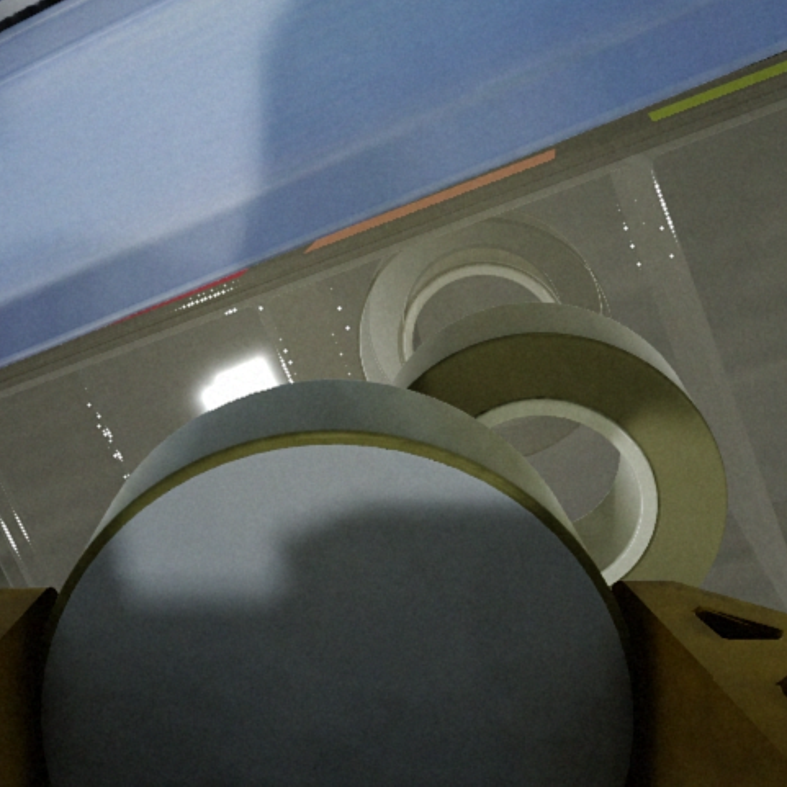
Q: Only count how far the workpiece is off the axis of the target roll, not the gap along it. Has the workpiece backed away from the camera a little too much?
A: No
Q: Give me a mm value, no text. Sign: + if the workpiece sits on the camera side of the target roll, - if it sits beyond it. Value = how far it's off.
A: 8.1
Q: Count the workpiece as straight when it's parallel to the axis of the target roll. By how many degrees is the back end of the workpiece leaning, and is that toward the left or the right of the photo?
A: 8°, toward the right.
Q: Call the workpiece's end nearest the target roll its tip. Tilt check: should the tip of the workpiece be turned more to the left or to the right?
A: right
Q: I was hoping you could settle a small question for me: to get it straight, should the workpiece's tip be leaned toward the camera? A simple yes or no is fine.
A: Yes
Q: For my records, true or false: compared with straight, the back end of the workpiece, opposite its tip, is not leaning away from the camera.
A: True
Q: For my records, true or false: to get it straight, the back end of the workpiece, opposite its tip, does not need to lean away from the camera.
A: False
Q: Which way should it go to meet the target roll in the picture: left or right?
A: Right
